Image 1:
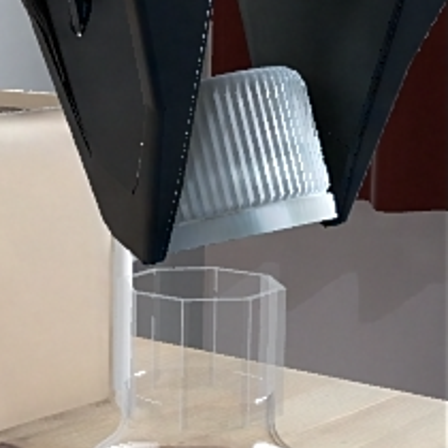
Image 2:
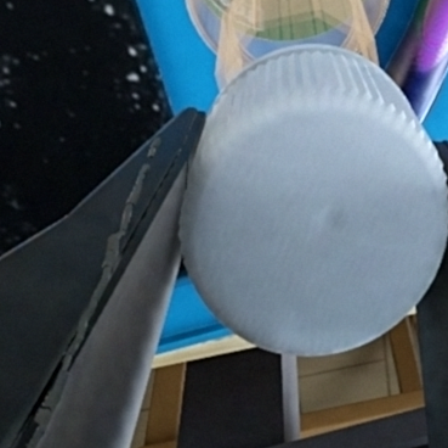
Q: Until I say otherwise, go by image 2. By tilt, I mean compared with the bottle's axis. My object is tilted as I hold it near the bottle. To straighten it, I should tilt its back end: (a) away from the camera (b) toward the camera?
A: a
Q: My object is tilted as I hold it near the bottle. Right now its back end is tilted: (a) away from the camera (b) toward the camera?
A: b
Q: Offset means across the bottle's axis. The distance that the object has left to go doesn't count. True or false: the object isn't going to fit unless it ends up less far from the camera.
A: True
